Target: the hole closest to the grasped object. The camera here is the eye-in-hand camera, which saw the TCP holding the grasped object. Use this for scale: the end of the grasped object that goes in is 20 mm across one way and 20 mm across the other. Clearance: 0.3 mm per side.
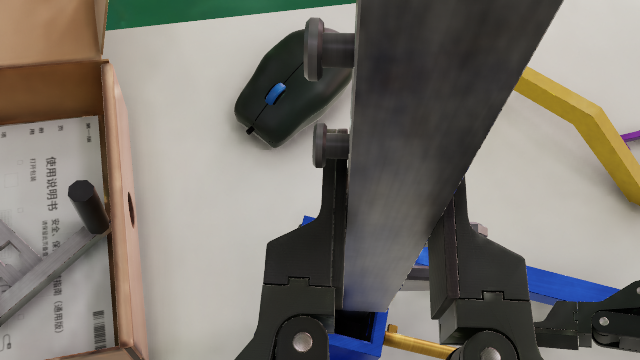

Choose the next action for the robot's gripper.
Swing the grasped object's tail end 8.3° right and 7.5° up in the image, pivoting on its bottom. Twist it 9.8° clockwise, as seen from its tail end. Shift the grasped object 1 mm left and 6 mm down in the image. Then slide it straight in.

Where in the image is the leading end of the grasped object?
(364, 288)

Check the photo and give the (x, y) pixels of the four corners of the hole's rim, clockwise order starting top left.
(335, 287), (379, 298), (371, 343), (325, 331)

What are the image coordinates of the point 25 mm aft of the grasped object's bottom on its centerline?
(367, 277)

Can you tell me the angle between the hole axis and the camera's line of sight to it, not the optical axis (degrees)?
18.3

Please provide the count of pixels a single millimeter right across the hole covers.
2.1

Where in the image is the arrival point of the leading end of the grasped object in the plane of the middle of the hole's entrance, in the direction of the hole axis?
(355, 302)

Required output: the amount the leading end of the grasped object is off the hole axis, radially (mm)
6
